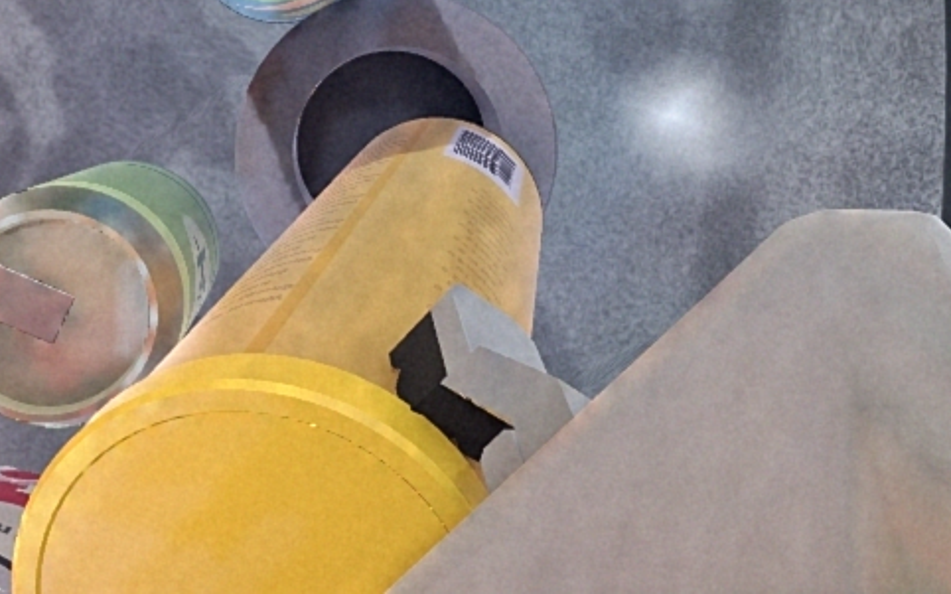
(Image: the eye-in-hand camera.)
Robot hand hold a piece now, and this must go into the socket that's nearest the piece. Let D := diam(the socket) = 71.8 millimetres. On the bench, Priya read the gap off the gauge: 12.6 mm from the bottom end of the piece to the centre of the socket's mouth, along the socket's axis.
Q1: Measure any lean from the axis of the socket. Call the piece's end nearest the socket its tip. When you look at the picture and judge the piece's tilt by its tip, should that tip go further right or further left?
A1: The tip should go further left.
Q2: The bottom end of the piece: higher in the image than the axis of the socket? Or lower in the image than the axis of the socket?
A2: lower
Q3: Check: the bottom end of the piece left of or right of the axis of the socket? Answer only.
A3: right
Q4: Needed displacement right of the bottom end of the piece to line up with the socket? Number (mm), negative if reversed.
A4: -12.4
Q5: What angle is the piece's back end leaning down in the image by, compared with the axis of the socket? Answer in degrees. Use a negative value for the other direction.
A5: 9
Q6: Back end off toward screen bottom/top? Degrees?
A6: Toward screen bottom, 9°
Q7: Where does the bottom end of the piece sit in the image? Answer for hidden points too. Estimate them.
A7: (440, 216)
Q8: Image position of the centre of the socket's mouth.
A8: (399, 151)
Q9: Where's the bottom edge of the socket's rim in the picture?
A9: (399, 256)
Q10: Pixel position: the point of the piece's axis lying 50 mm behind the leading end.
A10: (417, 266)
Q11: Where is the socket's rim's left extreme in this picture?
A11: (292, 152)
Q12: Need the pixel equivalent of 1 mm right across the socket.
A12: 2.9
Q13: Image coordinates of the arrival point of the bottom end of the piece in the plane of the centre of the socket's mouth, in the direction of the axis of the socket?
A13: (435, 212)
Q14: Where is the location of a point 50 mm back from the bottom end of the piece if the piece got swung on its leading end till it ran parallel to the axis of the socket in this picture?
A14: (460, 238)
